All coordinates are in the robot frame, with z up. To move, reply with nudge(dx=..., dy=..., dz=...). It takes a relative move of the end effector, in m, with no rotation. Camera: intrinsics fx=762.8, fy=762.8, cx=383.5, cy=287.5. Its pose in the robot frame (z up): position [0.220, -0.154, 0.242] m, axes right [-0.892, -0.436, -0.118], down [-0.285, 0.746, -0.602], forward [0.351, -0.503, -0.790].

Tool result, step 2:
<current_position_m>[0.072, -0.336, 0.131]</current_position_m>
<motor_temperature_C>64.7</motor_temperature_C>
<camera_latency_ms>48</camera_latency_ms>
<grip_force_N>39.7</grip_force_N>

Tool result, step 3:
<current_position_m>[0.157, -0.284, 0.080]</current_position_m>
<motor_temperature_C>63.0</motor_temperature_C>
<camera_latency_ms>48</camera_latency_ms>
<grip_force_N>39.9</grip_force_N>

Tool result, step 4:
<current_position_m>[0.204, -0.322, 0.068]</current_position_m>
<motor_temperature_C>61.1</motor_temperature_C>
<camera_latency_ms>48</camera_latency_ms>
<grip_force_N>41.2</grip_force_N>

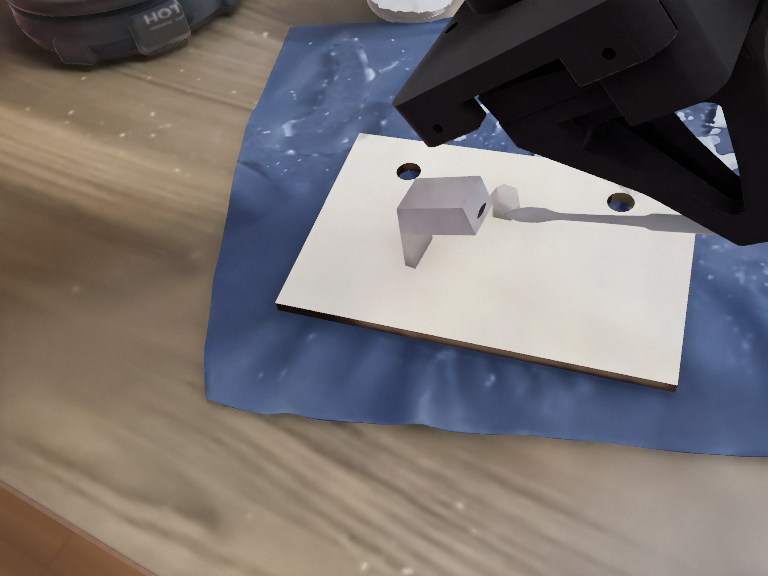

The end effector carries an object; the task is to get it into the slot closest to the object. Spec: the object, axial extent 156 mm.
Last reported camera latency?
48 ms
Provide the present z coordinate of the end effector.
0.068 m
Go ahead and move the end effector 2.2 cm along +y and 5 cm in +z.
nudge(dx=0.000, dy=0.022, dz=0.050)
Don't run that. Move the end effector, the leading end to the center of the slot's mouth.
nudge(dx=0.009, dy=-0.002, dz=-0.004)
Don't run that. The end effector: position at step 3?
[0.157, -0.284, 0.080]
